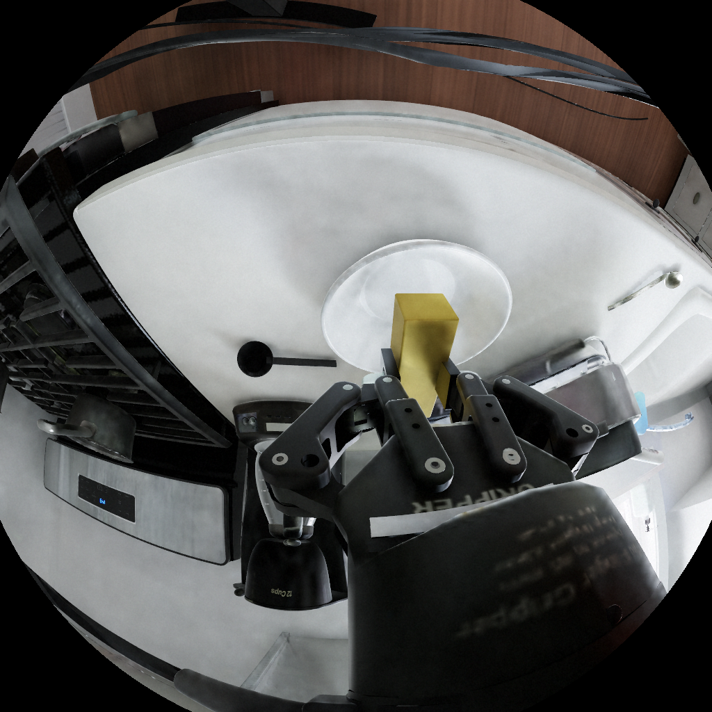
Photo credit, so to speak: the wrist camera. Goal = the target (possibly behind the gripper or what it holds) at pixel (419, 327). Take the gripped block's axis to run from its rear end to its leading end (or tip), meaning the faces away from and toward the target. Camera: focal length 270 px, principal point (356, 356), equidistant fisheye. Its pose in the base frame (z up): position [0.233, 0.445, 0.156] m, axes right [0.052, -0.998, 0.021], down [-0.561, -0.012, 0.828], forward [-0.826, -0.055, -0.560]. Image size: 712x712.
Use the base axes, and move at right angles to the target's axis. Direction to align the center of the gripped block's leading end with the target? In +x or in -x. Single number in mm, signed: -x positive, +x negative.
-2

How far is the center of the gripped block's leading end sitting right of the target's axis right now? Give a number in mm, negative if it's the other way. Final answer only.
-8

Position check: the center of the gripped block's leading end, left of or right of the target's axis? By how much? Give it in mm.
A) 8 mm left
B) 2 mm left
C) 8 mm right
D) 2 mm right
A

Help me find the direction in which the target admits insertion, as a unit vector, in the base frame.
[0.00, 0.00, -1.00]

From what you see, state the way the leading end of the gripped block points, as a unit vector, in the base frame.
[-0.24, -0.01, -0.97]

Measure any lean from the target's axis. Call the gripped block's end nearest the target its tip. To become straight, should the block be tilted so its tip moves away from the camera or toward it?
It should be tilted so its tip moves toward the camera.

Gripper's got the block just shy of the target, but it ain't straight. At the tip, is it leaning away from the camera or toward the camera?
Away

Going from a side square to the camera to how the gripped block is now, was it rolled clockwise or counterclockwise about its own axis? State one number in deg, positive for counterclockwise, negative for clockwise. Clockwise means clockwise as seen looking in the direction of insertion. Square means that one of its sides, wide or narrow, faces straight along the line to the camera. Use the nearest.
-18
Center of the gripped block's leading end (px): (411, 348)
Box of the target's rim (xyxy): [325, 249, 505, 374]
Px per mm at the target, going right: 1.4
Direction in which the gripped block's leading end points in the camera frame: [-0.02, -0.67, 0.74]
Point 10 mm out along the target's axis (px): (421, 338)
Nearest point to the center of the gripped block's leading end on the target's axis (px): (423, 347)
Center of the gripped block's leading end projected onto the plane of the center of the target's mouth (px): (407, 329)
